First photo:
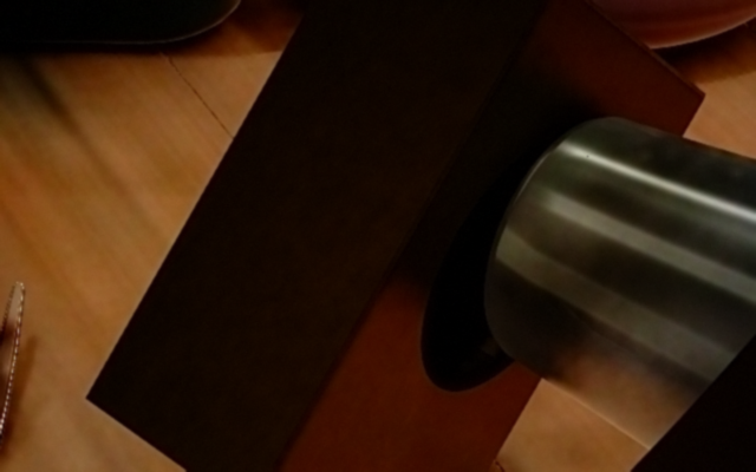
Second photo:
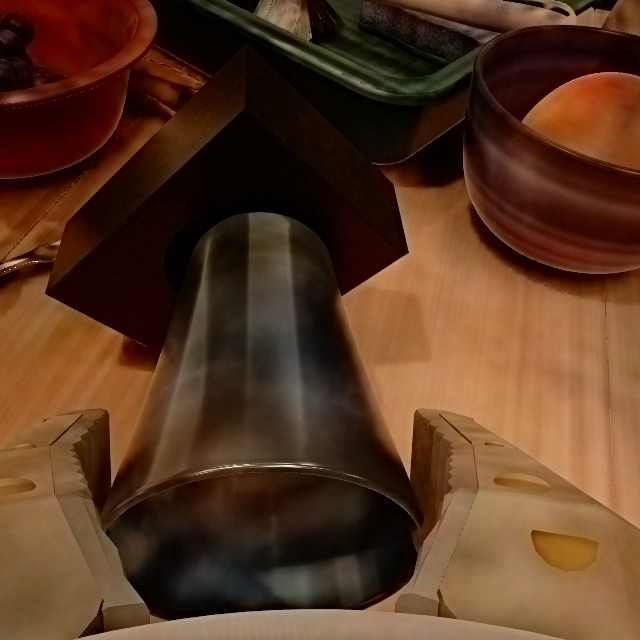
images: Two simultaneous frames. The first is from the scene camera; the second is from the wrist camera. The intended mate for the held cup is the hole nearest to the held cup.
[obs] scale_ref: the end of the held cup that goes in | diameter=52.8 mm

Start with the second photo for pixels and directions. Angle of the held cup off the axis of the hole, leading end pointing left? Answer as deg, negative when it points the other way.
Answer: 0
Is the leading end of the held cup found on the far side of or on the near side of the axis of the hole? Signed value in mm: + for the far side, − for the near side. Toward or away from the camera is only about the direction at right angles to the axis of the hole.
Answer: -5.5
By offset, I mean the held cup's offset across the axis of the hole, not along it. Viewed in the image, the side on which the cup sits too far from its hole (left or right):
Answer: Right
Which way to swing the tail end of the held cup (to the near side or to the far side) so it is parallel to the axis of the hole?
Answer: far side
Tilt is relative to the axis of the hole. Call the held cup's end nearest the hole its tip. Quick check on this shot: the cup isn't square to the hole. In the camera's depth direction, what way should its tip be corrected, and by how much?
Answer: Toward the camera, 6°
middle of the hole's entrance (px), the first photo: (516, 264)
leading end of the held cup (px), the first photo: (561, 235)
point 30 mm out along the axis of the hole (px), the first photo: (646, 341)
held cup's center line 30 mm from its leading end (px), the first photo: (694, 298)
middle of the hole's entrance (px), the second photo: (241, 269)
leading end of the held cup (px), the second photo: (261, 267)
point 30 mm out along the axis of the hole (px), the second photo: (239, 334)
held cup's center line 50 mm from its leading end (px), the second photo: (260, 374)
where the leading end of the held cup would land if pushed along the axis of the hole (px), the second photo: (261, 258)
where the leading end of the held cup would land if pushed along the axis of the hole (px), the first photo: (543, 224)
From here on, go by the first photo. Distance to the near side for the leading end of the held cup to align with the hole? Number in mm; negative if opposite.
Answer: 1.2
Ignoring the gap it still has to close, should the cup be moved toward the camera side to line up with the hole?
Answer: Yes
